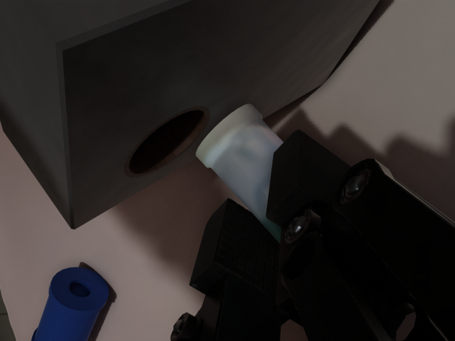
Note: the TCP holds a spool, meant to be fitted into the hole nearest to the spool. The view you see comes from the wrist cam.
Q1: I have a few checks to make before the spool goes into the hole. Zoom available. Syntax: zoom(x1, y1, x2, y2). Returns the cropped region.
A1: zoom(60, 0, 340, 280)
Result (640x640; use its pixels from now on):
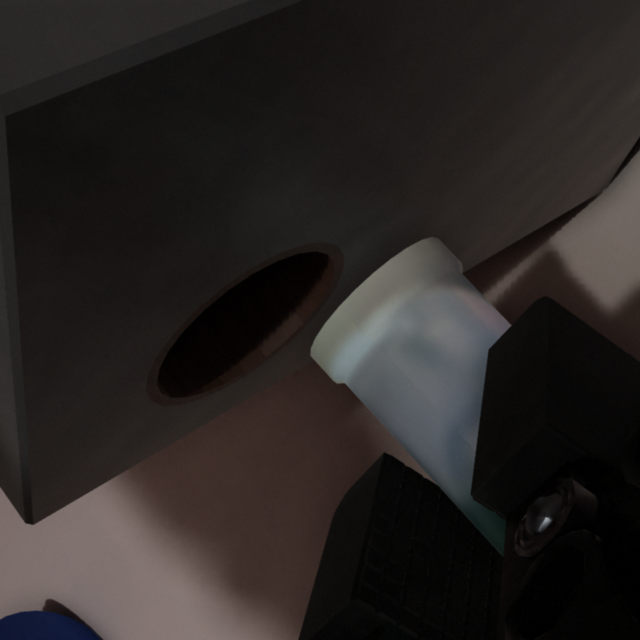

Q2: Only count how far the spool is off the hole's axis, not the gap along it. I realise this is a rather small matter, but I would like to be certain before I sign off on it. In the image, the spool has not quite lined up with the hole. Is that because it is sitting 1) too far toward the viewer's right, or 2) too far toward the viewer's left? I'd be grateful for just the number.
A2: 1

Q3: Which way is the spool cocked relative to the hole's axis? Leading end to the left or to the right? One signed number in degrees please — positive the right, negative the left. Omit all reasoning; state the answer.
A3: -3

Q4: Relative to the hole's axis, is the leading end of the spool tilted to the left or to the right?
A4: left

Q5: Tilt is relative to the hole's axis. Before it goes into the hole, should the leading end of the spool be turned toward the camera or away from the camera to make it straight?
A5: away

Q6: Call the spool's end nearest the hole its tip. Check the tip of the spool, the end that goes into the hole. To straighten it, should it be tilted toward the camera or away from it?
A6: Away from it

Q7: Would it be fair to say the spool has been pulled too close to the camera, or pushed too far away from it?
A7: pushed

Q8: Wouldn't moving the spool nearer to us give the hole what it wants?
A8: Yes
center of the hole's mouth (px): (248, 327)
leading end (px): (375, 299)
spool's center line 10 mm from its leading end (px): (453, 383)
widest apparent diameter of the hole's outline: 217 px
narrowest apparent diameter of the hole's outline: 76 px
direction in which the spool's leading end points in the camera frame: [-0.67, -0.73, 0.16]
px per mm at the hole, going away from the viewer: 4.3
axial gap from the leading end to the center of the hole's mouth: 2.8 mm
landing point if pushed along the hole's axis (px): (355, 275)
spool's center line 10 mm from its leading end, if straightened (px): (448, 385)
